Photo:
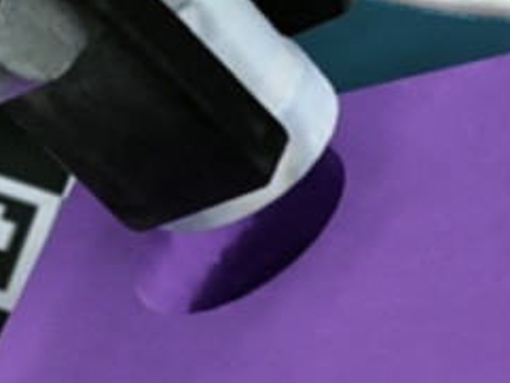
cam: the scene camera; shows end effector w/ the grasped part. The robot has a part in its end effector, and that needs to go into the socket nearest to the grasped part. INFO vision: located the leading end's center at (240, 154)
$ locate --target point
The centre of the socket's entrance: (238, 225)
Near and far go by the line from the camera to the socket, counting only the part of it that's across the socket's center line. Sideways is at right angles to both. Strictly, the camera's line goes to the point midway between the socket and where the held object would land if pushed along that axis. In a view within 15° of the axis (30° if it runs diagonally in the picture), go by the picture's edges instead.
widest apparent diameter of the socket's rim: 246 px
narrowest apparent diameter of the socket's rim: 123 px
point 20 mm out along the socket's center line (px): (144, 98)
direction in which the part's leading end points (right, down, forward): [0.48, 0.69, 0.53]
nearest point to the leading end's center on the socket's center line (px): (201, 176)
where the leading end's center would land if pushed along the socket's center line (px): (277, 204)

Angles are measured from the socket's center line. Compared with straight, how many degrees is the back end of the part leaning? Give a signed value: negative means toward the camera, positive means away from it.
-2°
